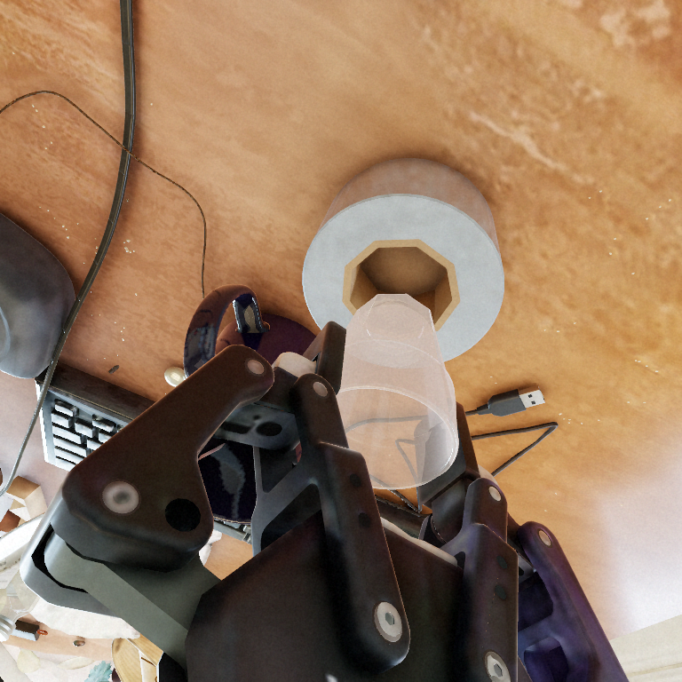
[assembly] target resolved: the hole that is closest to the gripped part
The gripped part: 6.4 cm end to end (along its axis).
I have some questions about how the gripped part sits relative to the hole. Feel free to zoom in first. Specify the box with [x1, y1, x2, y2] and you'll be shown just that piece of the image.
[250, 190, 570, 510]
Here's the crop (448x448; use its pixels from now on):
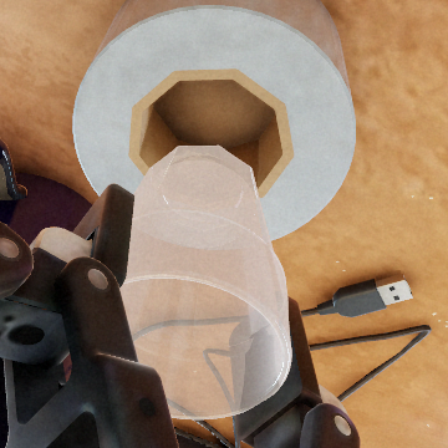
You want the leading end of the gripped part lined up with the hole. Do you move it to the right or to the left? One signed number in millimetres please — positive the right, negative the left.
0.0
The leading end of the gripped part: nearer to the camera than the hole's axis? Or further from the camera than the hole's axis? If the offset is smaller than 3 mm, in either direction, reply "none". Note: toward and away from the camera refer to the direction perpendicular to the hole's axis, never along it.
none
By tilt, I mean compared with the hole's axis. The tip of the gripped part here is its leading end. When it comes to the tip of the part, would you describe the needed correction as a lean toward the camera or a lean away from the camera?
Away
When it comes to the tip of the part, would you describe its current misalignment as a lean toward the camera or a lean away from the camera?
Toward
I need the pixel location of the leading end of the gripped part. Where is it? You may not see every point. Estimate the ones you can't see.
x=201, y=189
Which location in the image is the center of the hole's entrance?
x=208, y=143
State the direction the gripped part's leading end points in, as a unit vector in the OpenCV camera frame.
[0.17, -0.62, 0.77]
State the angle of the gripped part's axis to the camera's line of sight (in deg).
37°
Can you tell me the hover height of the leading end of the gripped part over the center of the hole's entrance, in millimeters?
23.3 mm
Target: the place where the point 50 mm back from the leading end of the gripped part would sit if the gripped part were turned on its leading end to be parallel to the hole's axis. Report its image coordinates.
x=183, y=306
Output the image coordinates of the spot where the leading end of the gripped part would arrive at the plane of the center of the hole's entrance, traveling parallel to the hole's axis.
x=207, y=148
